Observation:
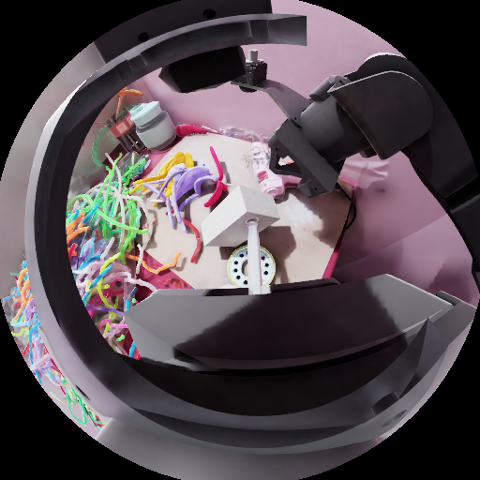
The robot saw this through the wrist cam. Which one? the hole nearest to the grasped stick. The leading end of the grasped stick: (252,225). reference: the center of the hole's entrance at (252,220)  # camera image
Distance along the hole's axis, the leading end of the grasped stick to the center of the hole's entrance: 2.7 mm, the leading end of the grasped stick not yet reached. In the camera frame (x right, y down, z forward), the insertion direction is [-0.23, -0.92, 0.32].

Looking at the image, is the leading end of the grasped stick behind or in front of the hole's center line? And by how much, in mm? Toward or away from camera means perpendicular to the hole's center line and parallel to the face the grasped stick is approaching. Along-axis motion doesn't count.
Can't tell exactly from this view: probably between 2.0 mm behind and 12.0 mm behind. I'd look again from closer, or from another side.

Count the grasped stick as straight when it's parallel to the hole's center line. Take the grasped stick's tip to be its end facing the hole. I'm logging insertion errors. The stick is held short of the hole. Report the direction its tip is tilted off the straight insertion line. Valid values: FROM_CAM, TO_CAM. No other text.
FROM_CAM

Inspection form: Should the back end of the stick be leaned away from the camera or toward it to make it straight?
The back end should be leaned 27.8° away from the camera.

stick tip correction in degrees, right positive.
-8.1

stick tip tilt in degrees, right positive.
8.1
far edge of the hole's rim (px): (252,223)
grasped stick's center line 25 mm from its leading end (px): (253,244)
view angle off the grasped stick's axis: 40.3°
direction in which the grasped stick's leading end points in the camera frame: [0.02, -0.71, 0.70]
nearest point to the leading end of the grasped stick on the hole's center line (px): (252,223)
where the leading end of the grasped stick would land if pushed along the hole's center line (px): (251,222)
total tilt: 28.9°
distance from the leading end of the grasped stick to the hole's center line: 3.9 mm
